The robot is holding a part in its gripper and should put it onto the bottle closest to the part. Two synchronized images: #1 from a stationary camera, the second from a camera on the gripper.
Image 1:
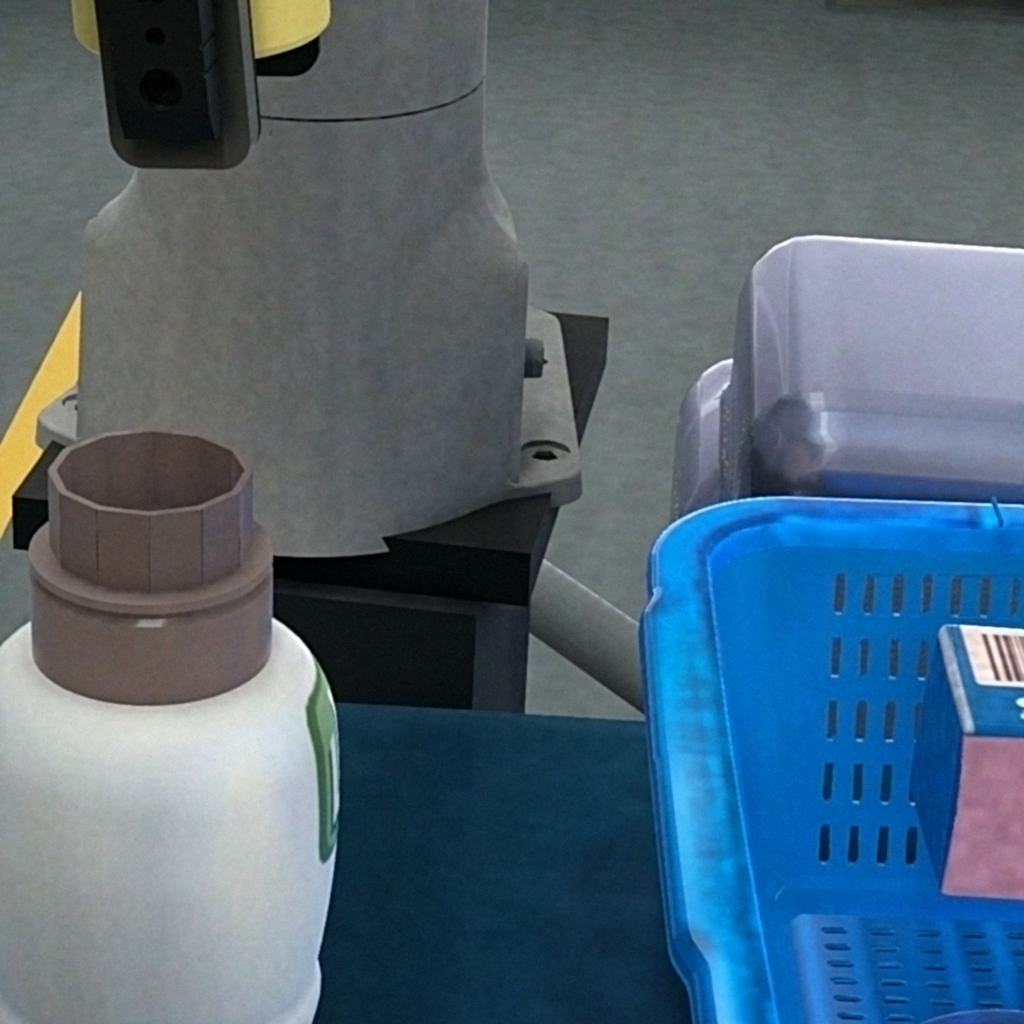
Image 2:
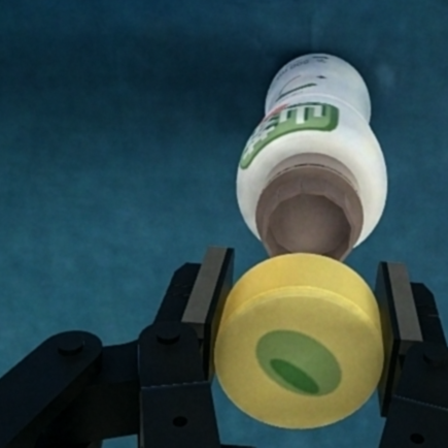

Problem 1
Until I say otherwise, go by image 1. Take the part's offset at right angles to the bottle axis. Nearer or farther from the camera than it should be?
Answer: nearer

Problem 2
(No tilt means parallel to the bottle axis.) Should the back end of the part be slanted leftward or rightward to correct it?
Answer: It should be slanted rightward.

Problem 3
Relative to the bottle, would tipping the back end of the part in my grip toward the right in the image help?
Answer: Yes

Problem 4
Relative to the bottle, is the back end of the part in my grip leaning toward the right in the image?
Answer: No

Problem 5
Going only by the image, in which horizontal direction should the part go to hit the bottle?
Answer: Leftward

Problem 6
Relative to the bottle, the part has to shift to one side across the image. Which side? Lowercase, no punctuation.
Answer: left
